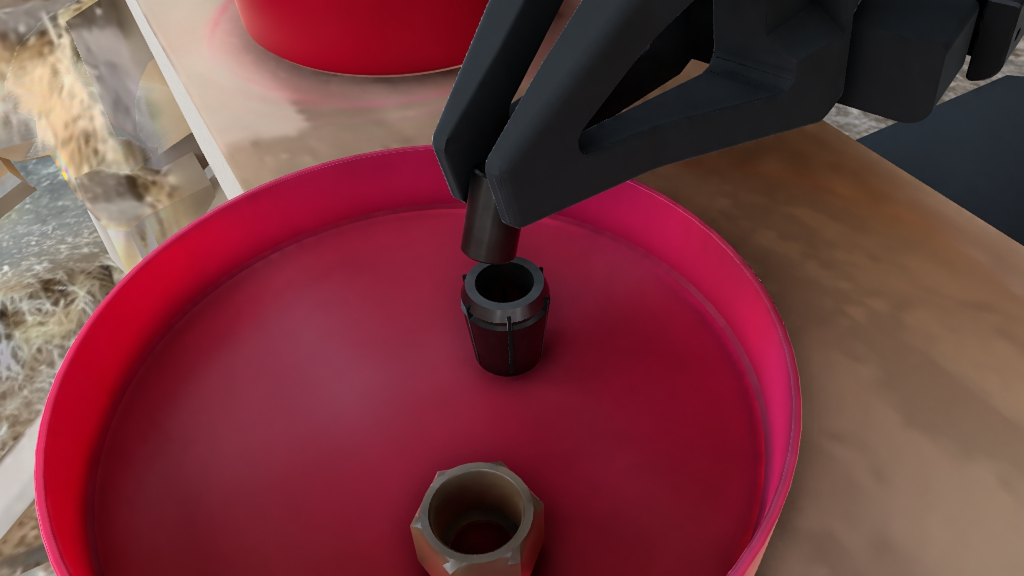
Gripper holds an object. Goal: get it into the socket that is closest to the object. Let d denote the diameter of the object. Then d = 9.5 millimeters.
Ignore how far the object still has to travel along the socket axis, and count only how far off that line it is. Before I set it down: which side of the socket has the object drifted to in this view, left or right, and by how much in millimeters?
Left, 2.4 millimeters

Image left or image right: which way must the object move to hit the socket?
Image right
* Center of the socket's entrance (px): [504, 281]
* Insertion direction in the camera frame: [0.04, 0.72, 0.69]
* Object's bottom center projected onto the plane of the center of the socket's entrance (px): [489, 272]
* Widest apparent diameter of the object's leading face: 56 px
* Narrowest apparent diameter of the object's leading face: 24 px
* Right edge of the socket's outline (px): [534, 279]
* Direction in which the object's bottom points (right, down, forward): [-0.16, 0.87, 0.46]

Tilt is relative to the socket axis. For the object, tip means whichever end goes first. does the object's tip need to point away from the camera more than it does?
yes

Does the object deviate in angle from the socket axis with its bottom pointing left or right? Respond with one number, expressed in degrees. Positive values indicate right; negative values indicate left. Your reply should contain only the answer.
-12

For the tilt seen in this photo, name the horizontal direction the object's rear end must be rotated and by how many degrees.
Left, 12°

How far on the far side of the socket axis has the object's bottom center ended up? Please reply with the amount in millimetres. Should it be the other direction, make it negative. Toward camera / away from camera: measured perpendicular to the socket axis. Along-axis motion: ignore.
2.5

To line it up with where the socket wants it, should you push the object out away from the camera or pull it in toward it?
Pull in
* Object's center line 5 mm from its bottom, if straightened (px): [486, 229]
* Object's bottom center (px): [488, 252]
